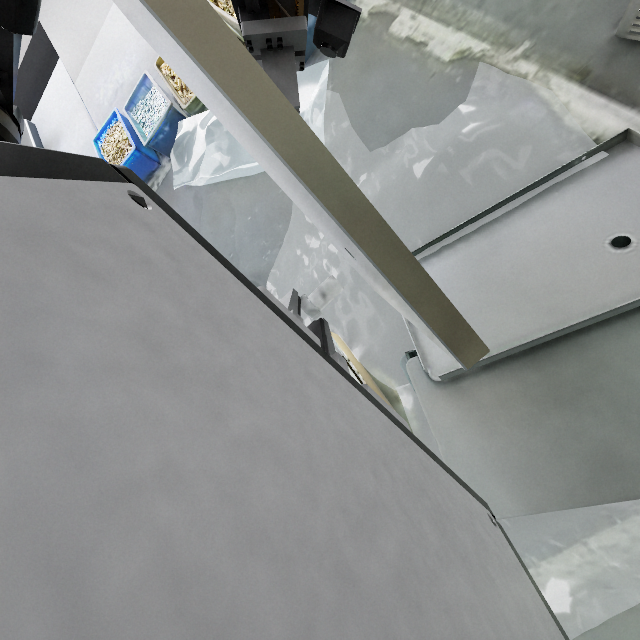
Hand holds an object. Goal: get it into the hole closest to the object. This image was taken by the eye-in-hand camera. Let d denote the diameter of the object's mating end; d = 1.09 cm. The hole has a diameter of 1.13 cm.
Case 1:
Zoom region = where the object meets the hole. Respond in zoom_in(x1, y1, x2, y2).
zoom_in(290, 210, 400, 320)
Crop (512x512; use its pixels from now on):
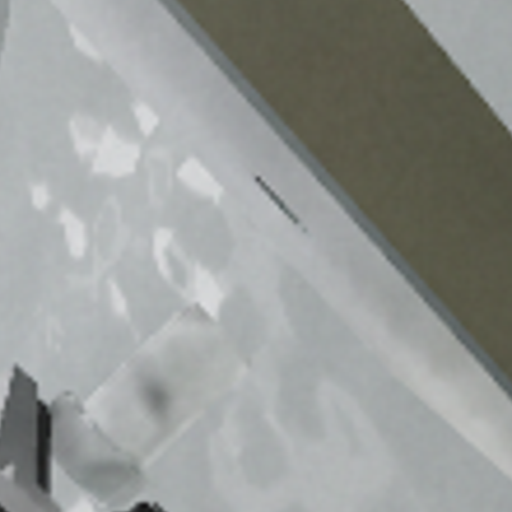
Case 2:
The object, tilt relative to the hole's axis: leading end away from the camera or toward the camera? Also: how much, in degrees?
Away, 2°
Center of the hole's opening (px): (285, 208)
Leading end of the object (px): (224, 331)
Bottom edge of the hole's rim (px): (319, 244)
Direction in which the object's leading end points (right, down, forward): [0.72, -0.68, -0.12]
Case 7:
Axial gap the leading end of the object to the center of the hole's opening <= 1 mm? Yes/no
No
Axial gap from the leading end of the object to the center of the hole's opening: 15.0 mm
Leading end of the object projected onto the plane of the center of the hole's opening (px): (316, 243)
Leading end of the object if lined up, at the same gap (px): (193, 298)
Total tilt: 2°
